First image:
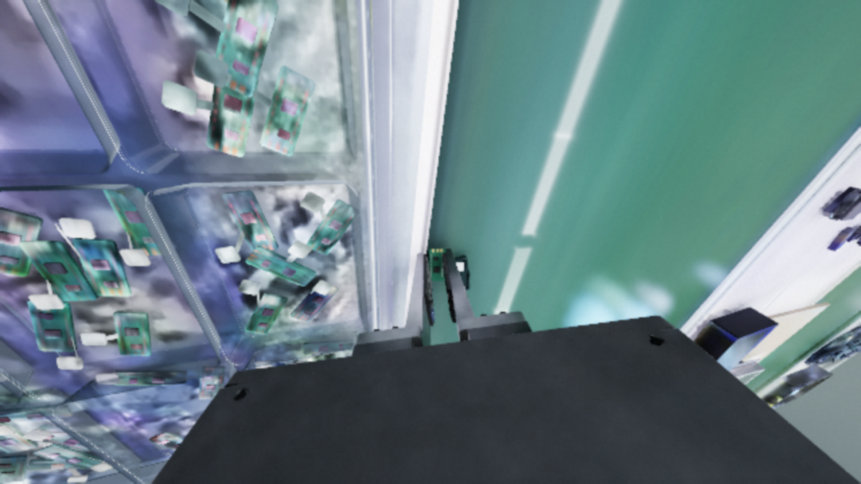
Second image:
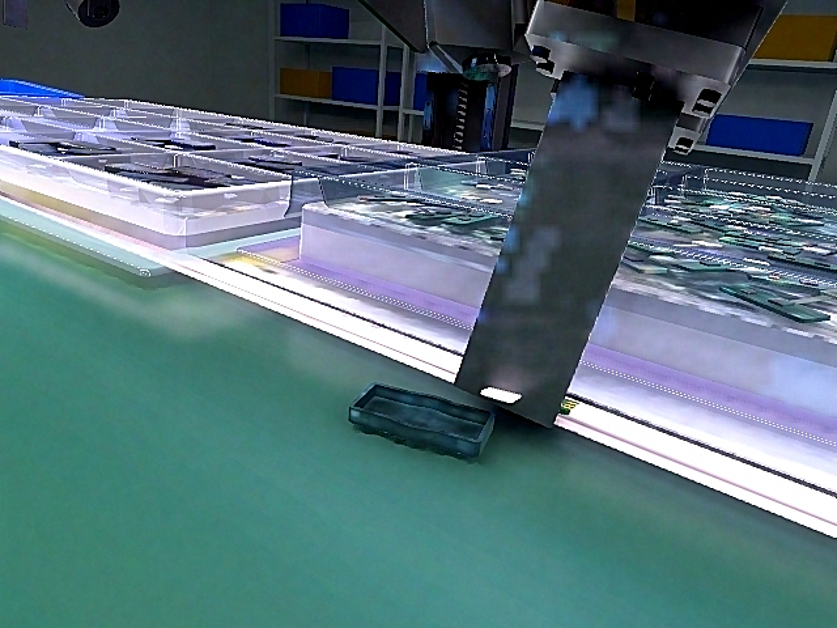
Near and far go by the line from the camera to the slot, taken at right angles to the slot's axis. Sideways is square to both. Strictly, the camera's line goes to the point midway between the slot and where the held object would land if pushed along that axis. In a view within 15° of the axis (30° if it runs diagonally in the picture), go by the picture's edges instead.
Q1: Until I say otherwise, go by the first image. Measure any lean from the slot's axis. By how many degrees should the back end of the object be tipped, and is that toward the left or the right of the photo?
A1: 13°, toward the right.
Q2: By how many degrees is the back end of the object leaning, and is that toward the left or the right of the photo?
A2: 13°, toward the left.
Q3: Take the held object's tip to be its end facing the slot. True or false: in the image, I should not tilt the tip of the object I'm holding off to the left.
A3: False
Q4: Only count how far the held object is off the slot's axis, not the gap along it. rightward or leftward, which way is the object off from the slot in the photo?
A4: leftward
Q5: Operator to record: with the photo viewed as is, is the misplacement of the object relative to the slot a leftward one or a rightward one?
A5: Leftward
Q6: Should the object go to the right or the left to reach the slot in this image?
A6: The right
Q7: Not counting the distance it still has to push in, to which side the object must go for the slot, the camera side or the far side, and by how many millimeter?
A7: To the far side, 23 mm.
